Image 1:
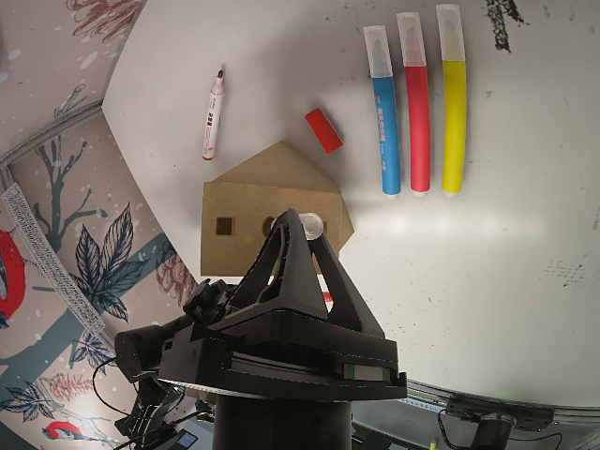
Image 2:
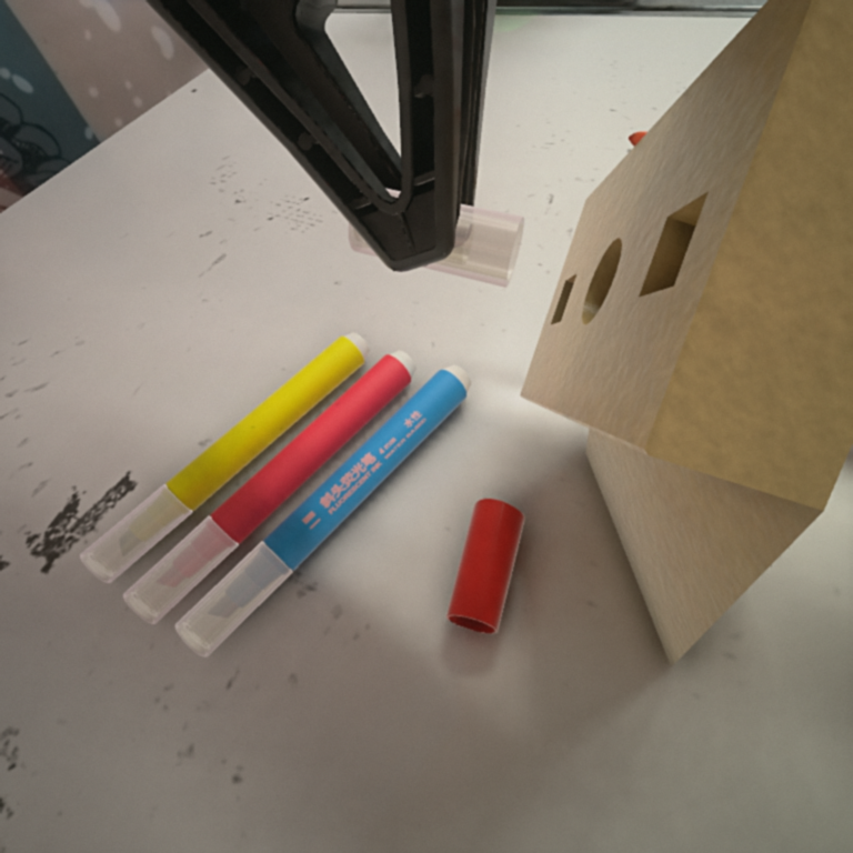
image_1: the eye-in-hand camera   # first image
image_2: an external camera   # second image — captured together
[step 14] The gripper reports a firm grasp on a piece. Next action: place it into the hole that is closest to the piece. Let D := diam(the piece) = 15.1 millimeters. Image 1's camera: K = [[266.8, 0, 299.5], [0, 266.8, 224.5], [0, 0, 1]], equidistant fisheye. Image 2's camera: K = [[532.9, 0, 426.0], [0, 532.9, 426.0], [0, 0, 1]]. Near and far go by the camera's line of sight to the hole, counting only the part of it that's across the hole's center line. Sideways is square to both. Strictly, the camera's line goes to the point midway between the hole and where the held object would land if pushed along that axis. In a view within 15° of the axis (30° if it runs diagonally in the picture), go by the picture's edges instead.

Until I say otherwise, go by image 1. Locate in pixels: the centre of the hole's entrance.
[274, 228]
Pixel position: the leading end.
[280, 228]
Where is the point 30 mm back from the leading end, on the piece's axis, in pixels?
[306, 226]
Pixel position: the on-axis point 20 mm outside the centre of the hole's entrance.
[283, 228]
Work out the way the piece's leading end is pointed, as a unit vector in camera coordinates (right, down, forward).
[-0.54, 0.05, 0.84]
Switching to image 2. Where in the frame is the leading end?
[515, 253]
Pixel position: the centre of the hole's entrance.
[600, 282]
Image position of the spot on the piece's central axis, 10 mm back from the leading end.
[471, 243]
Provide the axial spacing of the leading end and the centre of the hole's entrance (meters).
0.0202 m
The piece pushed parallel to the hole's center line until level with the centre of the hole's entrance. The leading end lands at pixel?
[602, 281]
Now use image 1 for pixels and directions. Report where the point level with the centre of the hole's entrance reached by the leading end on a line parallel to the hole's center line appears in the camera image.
[272, 228]
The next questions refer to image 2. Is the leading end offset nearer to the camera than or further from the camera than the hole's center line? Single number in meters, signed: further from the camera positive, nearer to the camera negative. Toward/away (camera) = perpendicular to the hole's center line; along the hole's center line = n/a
-0.0016
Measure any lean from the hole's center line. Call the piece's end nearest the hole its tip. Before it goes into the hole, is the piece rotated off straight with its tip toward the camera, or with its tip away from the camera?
It's rotated with its tip toward the camera.
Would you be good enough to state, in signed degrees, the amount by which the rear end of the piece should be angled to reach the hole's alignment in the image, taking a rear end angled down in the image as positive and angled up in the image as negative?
-5°
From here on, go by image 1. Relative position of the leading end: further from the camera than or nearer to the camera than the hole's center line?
Nearer
